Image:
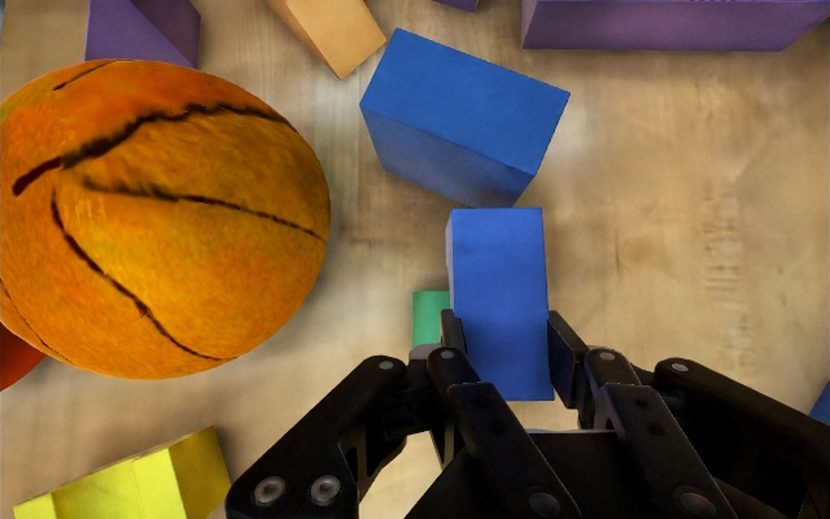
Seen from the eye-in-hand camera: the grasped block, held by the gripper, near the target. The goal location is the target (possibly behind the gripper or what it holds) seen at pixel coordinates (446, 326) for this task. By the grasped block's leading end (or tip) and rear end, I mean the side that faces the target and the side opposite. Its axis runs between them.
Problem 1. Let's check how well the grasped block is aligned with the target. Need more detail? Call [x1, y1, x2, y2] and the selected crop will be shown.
[380, 200, 590, 410]
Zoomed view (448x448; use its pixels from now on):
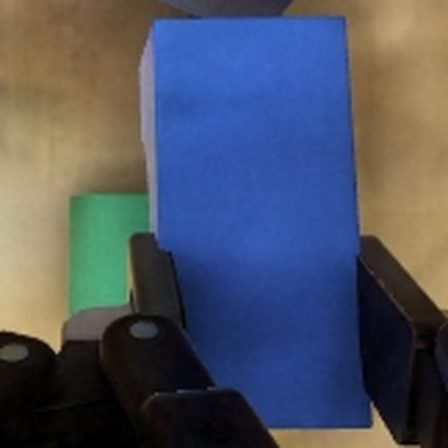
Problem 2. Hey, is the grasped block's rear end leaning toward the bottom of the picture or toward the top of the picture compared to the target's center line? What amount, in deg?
2° up
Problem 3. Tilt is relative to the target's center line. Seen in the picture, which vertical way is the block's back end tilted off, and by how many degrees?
Up, 2°
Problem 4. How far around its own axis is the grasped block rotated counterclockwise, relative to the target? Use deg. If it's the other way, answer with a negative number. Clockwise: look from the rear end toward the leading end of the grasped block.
1
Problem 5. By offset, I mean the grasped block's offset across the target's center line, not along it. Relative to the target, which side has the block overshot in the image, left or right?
Right
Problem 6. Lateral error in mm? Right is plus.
19 mm
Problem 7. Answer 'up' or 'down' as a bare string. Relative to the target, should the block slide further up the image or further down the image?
down
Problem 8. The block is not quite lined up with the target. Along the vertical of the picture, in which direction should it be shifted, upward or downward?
Downward
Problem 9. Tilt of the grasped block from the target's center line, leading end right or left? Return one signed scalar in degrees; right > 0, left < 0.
-3
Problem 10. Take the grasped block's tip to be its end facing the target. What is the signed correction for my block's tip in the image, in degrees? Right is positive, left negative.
3°
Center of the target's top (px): (140,268)
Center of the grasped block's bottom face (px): (224,224)
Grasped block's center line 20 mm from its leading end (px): (240,220)
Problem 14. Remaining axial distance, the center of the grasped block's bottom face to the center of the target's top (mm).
Can't tell exactly from nearly end-on: about 0 to 20 mm. A side view would settle it.
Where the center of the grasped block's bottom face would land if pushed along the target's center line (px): (220,224)
